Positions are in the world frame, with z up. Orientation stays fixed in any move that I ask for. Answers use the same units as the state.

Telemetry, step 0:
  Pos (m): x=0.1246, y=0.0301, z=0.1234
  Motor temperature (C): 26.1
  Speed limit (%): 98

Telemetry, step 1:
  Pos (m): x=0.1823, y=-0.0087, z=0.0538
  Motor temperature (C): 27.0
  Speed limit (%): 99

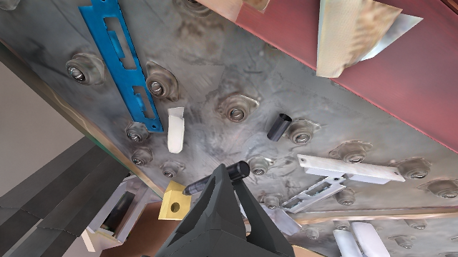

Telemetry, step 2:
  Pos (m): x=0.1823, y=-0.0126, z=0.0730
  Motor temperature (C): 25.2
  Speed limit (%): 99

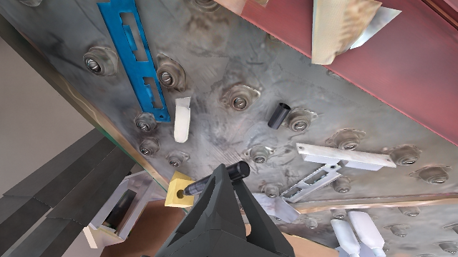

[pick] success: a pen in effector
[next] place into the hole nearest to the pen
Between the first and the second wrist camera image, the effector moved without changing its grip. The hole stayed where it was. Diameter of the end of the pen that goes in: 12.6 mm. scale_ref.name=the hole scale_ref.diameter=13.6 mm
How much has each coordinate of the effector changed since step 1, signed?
x=0.0000, y=-0.0039, z=0.0192
